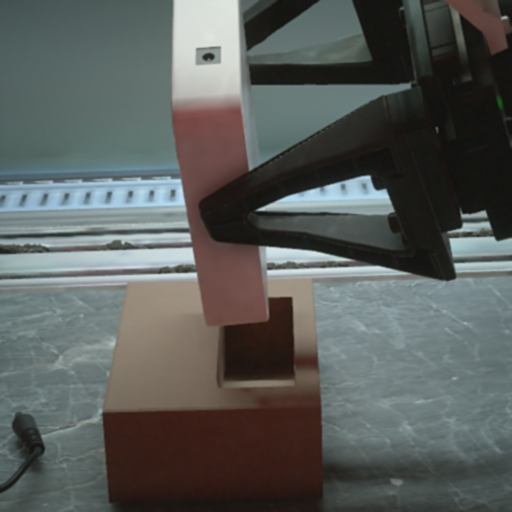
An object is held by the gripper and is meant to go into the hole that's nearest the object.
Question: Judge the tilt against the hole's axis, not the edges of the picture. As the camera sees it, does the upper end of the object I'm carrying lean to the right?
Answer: No

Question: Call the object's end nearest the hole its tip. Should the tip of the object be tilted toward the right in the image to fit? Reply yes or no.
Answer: no

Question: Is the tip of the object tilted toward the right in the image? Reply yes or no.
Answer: yes

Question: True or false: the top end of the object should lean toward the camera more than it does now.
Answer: False

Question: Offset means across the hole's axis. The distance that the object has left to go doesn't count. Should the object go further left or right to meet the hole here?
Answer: right

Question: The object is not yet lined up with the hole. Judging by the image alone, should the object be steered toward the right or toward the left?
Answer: Toward the right

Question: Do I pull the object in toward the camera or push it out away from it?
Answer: Pull it in toward the camera, 13.3 mm.
